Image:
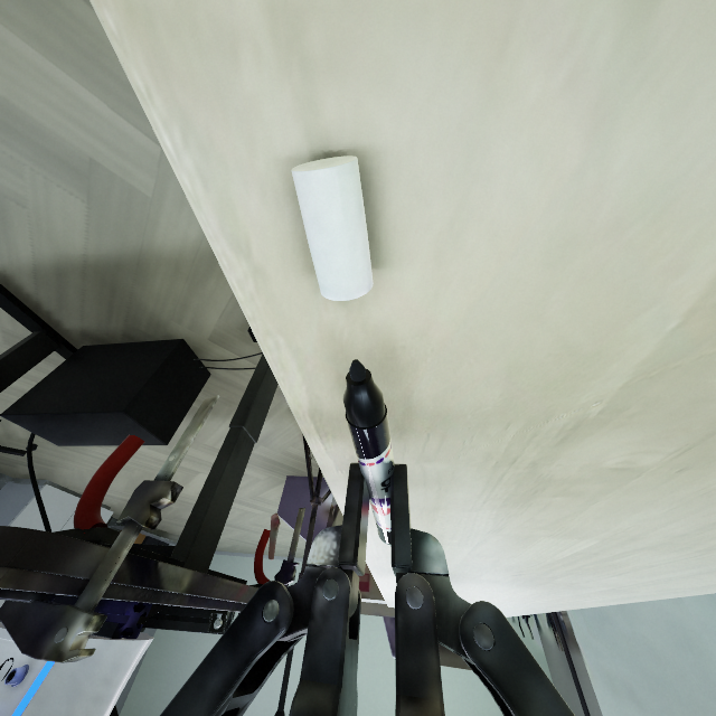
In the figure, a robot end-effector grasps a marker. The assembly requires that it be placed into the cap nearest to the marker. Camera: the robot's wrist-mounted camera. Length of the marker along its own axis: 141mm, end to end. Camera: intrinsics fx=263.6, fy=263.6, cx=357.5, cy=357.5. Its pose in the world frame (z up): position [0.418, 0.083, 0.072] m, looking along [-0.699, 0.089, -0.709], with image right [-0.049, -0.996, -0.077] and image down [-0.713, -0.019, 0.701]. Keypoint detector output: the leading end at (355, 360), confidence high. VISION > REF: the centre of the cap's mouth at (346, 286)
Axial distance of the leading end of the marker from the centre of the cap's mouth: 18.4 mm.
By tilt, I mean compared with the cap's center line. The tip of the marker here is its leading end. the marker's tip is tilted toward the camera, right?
no

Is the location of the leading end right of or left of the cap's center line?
Left

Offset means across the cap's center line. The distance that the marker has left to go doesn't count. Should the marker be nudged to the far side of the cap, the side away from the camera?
Yes

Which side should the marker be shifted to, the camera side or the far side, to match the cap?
The far side, 10.0 mm.

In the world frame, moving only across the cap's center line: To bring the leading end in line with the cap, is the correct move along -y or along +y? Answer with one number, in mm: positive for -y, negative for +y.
-0.6

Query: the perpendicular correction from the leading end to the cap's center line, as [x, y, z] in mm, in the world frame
[-0.1, 0.6, -10.1]

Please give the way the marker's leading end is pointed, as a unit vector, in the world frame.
[0.99, 0.11, -0.08]

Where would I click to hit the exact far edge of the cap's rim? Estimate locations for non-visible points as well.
(344, 274)

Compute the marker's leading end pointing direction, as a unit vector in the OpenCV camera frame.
[-0.15, -0.77, -0.62]

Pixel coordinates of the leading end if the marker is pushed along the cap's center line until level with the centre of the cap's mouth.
(344, 307)

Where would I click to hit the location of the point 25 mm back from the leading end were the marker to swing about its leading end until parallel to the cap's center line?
(365, 410)

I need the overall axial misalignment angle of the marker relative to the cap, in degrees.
5
